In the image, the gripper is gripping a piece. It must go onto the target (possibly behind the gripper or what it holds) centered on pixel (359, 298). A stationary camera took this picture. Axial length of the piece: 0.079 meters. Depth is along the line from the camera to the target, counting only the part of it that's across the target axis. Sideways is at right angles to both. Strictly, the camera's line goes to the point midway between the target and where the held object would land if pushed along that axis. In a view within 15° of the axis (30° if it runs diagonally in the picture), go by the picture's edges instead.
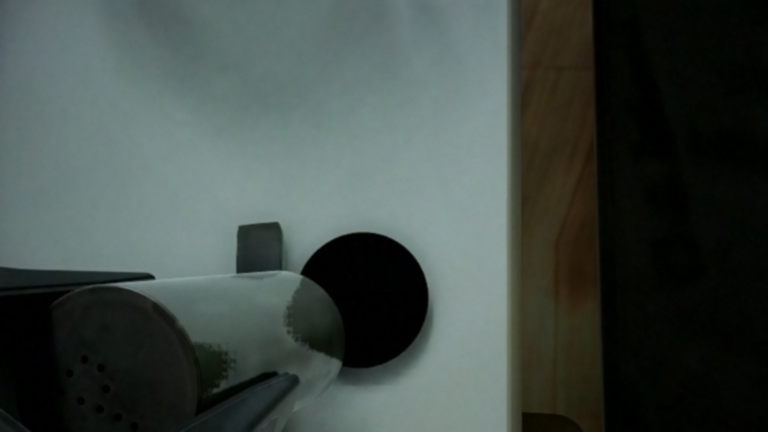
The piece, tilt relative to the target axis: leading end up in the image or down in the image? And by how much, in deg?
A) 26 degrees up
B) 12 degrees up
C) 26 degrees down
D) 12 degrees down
B

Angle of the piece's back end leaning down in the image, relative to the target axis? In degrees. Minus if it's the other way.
12

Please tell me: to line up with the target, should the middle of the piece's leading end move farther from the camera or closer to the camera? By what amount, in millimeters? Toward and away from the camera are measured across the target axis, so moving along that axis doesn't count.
9.7 mm closer

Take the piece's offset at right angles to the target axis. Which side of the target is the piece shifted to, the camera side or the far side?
The far side, 9.7 mm.

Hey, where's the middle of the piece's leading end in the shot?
(278, 340)

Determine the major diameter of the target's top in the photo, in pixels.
138

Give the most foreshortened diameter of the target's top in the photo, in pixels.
131

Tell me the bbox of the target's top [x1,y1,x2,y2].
[293, 231, 428, 368]

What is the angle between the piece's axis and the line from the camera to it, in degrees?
21

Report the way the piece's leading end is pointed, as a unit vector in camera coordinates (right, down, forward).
[0.24, 0.03, 0.97]

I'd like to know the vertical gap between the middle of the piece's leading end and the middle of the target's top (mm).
9.4

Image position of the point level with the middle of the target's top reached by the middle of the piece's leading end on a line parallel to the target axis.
(289, 345)

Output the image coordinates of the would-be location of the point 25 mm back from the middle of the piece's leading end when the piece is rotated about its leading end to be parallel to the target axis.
(243, 326)
